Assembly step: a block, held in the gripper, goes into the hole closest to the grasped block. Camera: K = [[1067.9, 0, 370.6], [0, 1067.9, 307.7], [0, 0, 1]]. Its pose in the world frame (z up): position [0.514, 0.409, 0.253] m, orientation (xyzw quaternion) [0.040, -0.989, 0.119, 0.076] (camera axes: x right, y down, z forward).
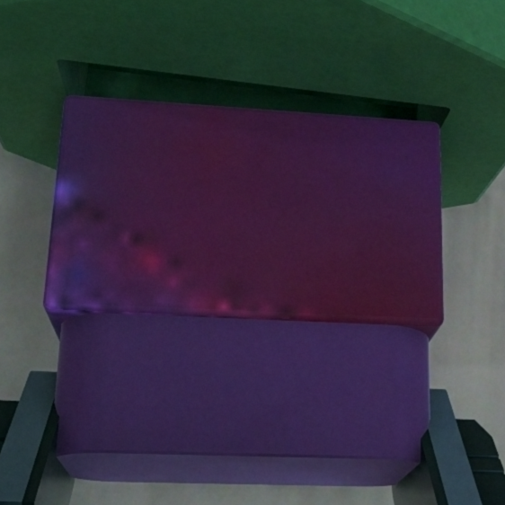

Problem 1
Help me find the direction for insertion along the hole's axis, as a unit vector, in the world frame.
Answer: [0.00, -1.00, 0.00]
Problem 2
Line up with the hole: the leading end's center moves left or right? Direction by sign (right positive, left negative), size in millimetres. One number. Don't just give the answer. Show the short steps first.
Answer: Leading end at [252, 148], hole at [253, 125]
Gap along the axis ≈ 4.3 mm
Pushed straight in, it lands at [254, 125]
Its miss has a component of 1.2 px right
Scale that way ≈ 5.61 px/mm
Offset = 1.2 / 5.61 = 0.2 mm
=> -0.2
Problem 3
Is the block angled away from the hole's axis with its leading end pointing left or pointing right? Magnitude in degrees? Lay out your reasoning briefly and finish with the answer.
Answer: Leading end at [252, 148]
50 mm back along its center line: [243, 423]
If it were straight, that would be at [226, 426]
The difference has a component of 16.4 px right
At about 6.07 px/mm, that's 16.4 / 6.07 = 2.7 mm
Its back end leans asin(2.7 / 50) = 3° that way, so its leading end points left
=> 3° left
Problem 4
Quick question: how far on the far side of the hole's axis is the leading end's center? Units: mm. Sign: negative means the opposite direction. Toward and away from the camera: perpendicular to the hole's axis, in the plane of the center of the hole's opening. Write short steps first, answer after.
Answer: Leading end at [252, 148], hole at [253, 125]
Gap along the axis ≈ 4.3 mm
Pushed straight in, it lands at [254, 125]
Its miss has a component of 0.6 px farther from the camera
Scale that way ≈ 2.21 px/mm
Offset = 0.6 / 2.21 = 0.3 mm
=> 0.3
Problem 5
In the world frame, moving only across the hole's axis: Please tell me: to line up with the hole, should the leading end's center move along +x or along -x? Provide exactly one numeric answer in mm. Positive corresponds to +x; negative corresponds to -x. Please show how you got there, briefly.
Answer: Move right ≈ -0.2 mm, along [-1.00, 0.00, 0.02]
Move farther from the camera ≈ -0.3 mm, along [-0.02, 0.00, -1.00]
x: -0.2 × -1.0 + -0.3 × -0.02 = 0.2 mm
=> 0.2
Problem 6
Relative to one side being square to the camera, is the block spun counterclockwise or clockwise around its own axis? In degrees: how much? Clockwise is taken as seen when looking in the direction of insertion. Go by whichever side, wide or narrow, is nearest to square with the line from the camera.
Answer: 2° clockwise
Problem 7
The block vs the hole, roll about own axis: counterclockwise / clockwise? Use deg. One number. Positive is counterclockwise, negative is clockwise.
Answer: 1
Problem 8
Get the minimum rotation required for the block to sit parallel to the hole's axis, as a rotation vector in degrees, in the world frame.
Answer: [-5, 0, -3]
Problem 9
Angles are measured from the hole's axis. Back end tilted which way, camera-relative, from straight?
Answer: Toward the camera.
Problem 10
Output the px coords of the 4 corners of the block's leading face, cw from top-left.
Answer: [63, 92], [440, 118], [407, 193], [84, 175]
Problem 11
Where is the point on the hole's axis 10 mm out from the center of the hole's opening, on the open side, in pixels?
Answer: [248, 177]
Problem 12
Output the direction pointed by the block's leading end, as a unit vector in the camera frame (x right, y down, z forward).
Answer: [0.00, -0.95, 0.31]
